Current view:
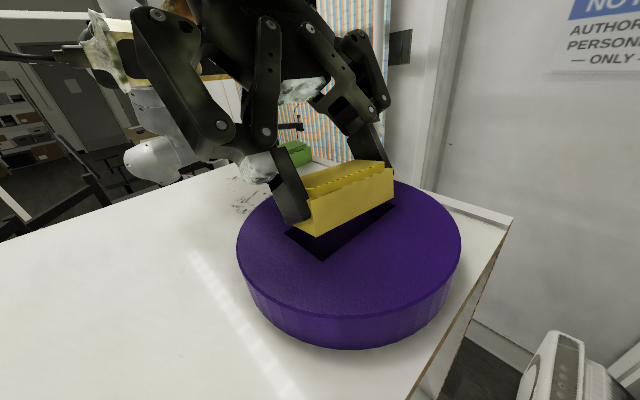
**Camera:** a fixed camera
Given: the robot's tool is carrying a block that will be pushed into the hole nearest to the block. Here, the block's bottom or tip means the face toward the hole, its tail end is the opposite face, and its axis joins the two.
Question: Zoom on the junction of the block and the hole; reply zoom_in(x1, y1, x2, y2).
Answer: zoom_in(250, 150, 460, 360)
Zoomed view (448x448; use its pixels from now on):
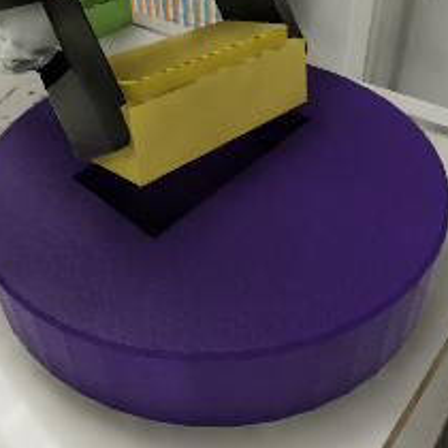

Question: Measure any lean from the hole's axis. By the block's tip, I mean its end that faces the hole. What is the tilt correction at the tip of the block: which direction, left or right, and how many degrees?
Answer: Left, 3°

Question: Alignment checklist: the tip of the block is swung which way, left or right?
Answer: right

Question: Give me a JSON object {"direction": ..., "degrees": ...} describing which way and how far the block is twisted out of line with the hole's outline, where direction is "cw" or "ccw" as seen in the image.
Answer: {"direction": "cw", "degrees": 3}

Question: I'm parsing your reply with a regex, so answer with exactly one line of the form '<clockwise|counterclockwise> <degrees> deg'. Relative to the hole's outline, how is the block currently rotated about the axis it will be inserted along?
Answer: clockwise 3 deg

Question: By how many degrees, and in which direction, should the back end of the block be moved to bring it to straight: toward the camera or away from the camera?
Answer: 11°, toward the camera

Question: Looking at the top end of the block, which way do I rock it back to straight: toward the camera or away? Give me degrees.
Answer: Toward the camera, 11°

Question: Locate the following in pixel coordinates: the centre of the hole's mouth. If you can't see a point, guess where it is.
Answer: [196, 146]

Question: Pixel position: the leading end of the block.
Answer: [194, 125]

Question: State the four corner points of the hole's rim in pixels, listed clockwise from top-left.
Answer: [71, 176], [224, 85], [310, 119], [154, 239]

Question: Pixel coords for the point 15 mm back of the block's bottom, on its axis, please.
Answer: [188, 76]

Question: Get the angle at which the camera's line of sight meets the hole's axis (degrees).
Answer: 54

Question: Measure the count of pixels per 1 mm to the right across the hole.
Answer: 3.4

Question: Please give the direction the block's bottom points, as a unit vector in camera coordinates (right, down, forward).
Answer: [0.14, 0.93, 0.34]

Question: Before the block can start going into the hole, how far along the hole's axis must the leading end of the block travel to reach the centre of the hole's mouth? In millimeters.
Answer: 7.4 mm

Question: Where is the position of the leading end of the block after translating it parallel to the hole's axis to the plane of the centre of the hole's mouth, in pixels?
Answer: [195, 145]

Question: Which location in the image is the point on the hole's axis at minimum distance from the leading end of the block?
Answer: [195, 126]
